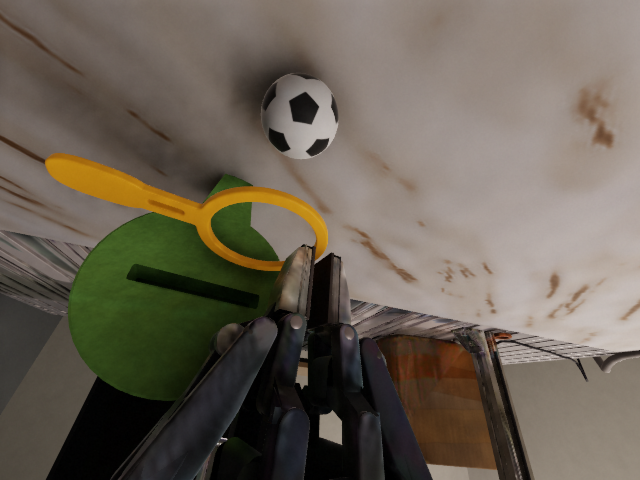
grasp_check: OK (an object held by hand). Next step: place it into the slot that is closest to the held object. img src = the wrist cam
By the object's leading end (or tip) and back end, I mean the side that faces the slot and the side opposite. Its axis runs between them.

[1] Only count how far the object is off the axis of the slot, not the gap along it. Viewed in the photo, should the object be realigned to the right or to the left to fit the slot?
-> Left

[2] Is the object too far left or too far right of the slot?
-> right

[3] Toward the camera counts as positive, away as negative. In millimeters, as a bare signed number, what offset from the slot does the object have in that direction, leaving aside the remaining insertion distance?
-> -22.1

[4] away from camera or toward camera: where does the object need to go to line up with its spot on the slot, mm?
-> toward camera, 22.1 mm

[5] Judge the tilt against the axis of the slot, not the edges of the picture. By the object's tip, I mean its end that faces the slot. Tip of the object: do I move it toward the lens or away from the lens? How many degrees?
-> Away from the lens, 5°
